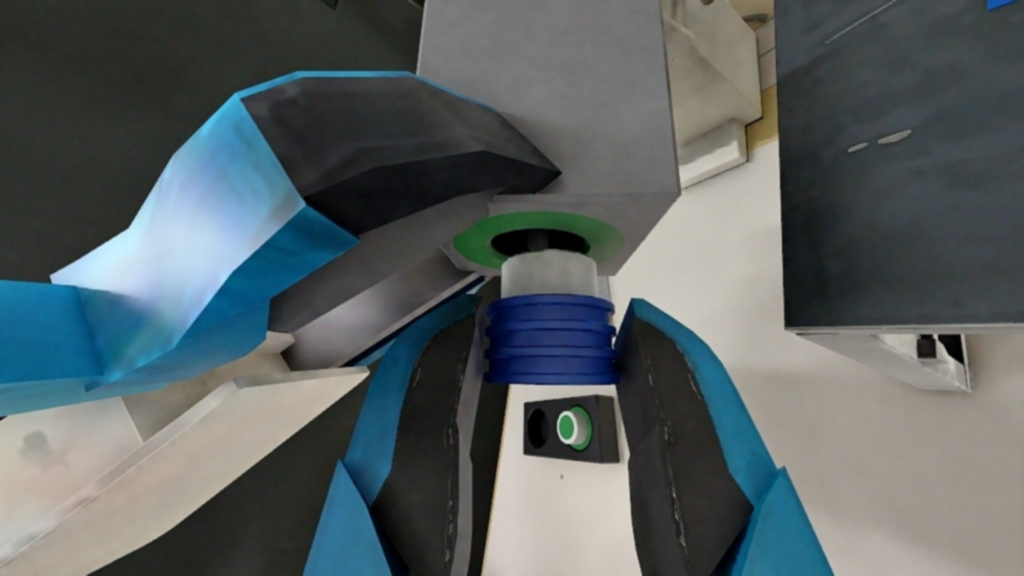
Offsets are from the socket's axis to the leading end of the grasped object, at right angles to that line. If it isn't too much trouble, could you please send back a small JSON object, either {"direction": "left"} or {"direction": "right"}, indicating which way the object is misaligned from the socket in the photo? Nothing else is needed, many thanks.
{"direction": "right"}
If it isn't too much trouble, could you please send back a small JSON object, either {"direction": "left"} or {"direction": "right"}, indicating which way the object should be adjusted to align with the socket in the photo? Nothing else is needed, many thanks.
{"direction": "left"}
